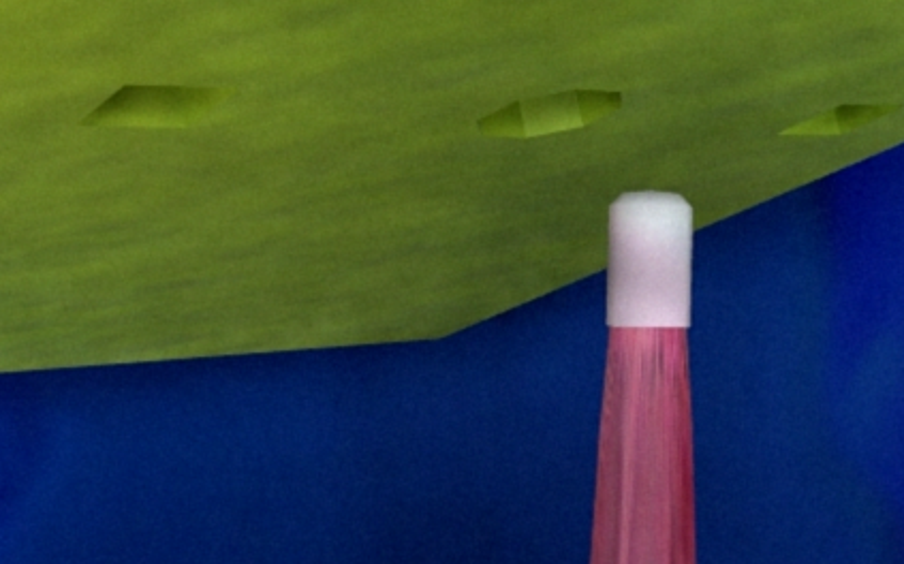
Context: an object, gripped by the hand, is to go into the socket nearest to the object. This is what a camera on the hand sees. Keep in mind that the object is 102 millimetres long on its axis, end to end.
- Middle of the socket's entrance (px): [550, 114]
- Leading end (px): [651, 190]
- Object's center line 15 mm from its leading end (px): [645, 435]
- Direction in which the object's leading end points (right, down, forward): [0.02, -1.00, 0.01]
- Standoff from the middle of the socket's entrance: 6.6 mm
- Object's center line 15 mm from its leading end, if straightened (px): [701, 430]
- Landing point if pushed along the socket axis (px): [629, 88]
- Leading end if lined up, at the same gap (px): [570, 214]
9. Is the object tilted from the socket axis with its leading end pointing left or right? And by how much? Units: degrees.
13 deg right
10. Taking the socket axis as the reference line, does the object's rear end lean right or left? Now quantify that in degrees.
13 deg left
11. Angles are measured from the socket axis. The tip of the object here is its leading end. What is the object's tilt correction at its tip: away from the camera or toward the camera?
The tip needs 10° away from the camera.
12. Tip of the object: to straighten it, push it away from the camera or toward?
Away
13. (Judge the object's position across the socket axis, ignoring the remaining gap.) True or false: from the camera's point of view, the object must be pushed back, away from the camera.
True
